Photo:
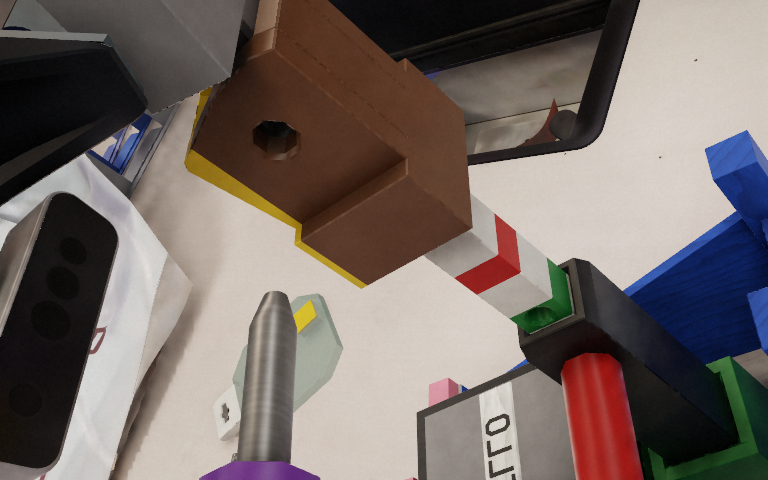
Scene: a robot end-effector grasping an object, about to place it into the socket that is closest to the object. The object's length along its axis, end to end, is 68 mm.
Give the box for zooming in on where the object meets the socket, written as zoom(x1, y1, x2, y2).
zoom(130, 50, 550, 470)
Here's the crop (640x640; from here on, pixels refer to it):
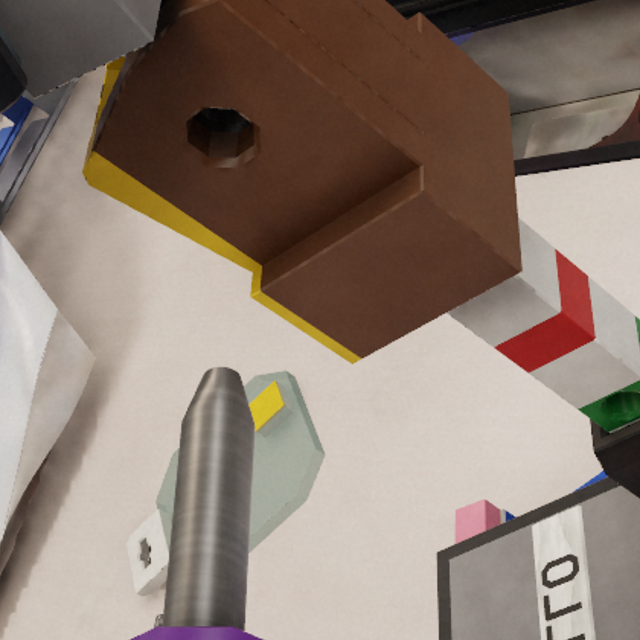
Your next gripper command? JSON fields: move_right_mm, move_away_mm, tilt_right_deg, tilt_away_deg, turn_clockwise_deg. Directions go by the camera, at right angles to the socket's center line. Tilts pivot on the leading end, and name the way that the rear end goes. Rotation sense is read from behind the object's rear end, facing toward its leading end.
{"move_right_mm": -3.1, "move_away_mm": -3.3, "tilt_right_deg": -1, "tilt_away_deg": 0, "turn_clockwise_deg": 0}
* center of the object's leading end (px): (222, 375)
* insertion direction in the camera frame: [0.00, -0.76, 0.65]
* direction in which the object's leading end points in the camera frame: [-0.02, -0.76, 0.65]
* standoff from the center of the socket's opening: 30.0 mm
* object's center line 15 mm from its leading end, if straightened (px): (208, 508)
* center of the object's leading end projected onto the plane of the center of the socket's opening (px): (244, 162)
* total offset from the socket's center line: 4.5 mm
